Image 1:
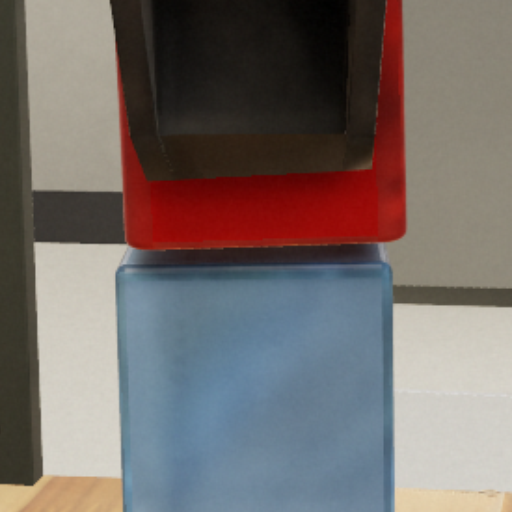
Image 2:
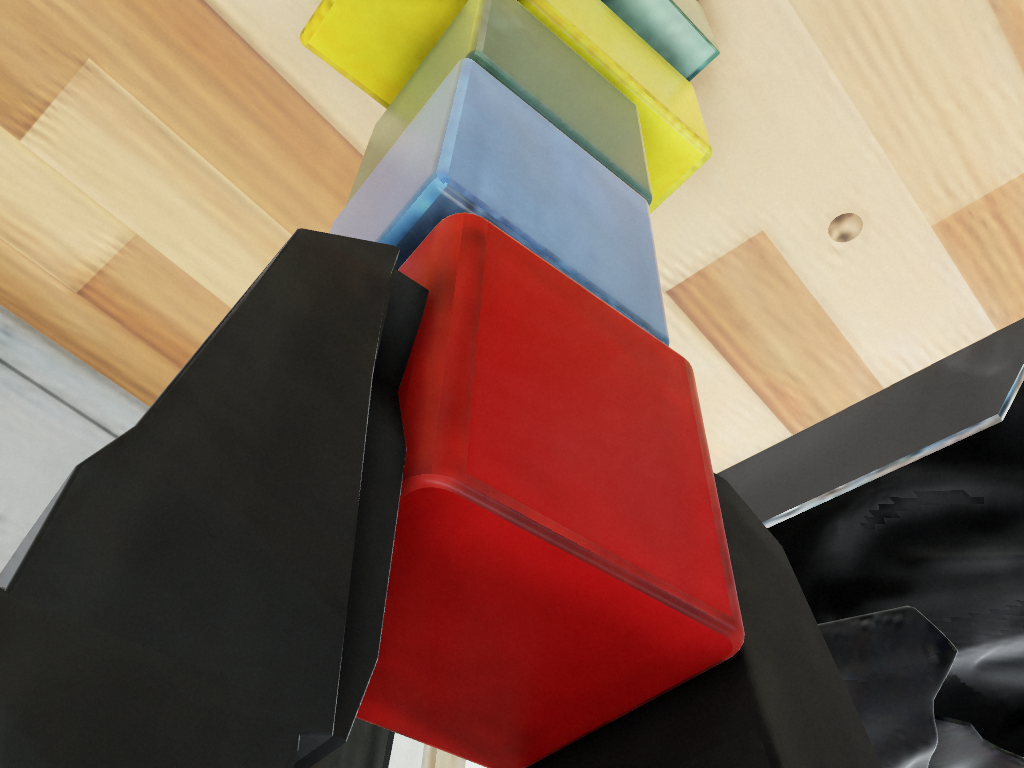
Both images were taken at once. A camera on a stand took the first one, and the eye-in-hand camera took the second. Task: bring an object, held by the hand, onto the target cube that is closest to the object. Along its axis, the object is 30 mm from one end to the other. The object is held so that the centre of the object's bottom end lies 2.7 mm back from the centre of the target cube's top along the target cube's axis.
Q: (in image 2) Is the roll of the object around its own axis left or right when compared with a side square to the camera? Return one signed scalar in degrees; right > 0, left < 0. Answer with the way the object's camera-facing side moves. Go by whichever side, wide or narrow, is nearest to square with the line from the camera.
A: 35

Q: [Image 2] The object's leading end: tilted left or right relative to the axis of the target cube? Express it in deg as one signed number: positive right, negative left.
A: -1

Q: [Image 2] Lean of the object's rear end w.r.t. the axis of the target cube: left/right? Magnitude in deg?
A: 1° right

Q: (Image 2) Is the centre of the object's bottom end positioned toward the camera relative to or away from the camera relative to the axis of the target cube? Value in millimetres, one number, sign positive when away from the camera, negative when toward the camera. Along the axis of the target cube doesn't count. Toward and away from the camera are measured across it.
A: 0.2

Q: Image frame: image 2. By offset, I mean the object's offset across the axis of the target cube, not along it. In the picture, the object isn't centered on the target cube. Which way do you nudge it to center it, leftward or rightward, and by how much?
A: Leftward, 2.6 mm

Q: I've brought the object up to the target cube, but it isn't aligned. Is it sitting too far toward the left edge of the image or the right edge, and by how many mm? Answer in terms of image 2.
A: The right edge, 2.6 mm

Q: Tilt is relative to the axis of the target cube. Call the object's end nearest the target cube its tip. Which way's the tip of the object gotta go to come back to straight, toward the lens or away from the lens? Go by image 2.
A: Away

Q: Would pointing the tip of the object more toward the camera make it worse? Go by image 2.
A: Yes
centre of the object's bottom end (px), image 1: (267, 217)
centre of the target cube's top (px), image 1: (256, 237)
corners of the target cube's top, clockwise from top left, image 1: (138, 213), (382, 210), (394, 264), (111, 267)
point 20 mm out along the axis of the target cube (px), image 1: (253, 56)
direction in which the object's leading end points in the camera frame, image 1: [0.03, 0.98, 0.19]
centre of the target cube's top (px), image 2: (469, 359)
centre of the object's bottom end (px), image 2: (493, 381)
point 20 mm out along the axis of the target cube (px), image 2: (450, 510)
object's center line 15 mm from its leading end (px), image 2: (484, 497)
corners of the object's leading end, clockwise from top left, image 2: (458, 194), (706, 368), (517, 516), (288, 392)
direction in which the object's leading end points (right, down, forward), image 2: [0.03, -0.67, 0.75]
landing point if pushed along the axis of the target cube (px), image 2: (494, 364)
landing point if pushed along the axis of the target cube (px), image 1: (267, 241)

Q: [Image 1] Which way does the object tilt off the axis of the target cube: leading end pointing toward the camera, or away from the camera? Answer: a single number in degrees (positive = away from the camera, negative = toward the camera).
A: 1

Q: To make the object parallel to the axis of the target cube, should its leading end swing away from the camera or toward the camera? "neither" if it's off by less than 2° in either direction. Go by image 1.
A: neither
